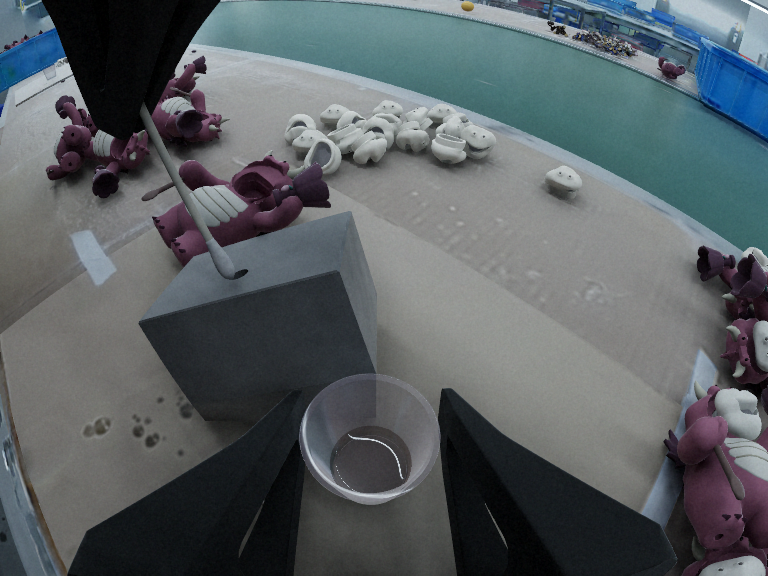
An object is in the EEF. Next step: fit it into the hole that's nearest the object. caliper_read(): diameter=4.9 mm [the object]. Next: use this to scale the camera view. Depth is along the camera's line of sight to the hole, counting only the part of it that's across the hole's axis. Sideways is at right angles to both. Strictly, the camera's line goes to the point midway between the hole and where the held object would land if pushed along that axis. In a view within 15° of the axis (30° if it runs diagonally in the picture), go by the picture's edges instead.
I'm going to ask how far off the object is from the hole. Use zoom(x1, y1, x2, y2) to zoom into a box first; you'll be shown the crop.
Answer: zoom(140, 190, 280, 330)
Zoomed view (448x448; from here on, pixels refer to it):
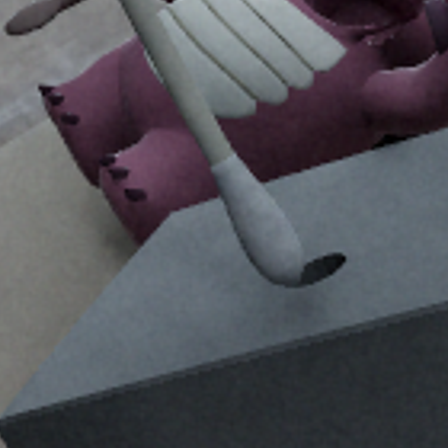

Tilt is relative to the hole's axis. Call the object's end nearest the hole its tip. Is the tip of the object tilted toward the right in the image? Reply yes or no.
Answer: yes

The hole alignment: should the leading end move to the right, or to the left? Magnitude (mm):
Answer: right, 2.5 mm

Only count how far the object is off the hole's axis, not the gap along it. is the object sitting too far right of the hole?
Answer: no

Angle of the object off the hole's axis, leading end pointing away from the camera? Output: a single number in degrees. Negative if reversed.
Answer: +3

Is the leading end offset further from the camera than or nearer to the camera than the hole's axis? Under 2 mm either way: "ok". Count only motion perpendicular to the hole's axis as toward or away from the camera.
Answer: nearer

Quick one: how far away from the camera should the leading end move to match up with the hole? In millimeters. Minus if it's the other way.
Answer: +4.0

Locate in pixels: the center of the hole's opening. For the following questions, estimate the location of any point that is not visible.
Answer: [317, 270]

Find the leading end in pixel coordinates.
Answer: [294, 283]

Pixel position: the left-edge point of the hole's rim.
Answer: [288, 284]

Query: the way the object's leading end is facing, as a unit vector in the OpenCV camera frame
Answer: [0.31, 0.78, 0.55]

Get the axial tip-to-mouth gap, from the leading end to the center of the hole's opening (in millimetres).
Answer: 1.2 mm

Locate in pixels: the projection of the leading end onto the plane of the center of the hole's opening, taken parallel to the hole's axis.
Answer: [299, 294]
